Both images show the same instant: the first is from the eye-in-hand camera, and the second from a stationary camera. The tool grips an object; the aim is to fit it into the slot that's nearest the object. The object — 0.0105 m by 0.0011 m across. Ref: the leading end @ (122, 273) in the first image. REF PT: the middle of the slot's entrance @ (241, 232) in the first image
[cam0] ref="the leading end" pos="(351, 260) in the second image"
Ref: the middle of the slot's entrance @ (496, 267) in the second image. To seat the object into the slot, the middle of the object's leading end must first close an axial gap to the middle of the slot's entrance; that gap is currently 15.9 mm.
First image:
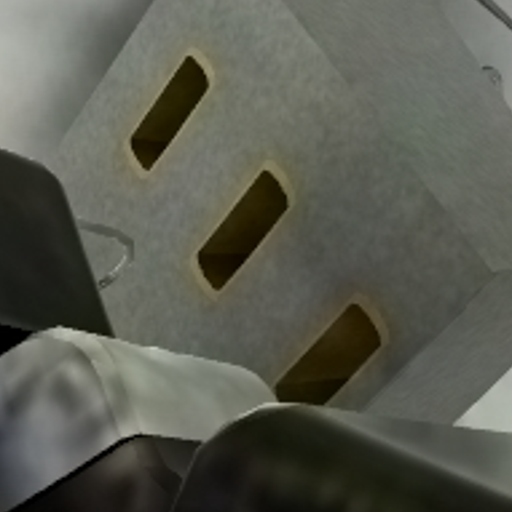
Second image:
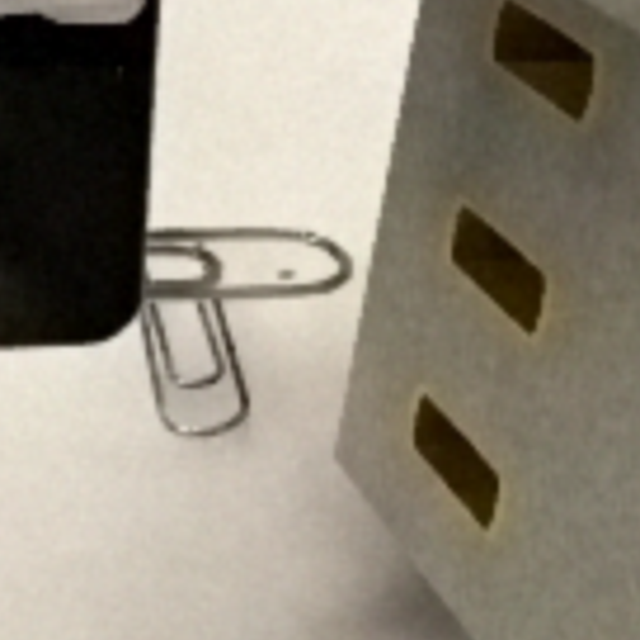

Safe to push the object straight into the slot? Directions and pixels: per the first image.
No. Tilt the object's rear end 10° toward the bottom of the picture and 6° further from the camera, pivoting on its leading end. Shift the object 4.6 mm toward the top of the picture. Then push it straight in.
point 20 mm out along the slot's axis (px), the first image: (95, 226)
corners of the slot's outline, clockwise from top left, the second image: (460, 199), (548, 277), (534, 340), (448, 258)
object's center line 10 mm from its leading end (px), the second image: (224, 263)
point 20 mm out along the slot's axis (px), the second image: (281, 279)
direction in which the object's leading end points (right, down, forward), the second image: [0.94, 0.00, 0.35]
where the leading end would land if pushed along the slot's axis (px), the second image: (523, 251)
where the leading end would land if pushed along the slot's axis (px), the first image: (237, 273)
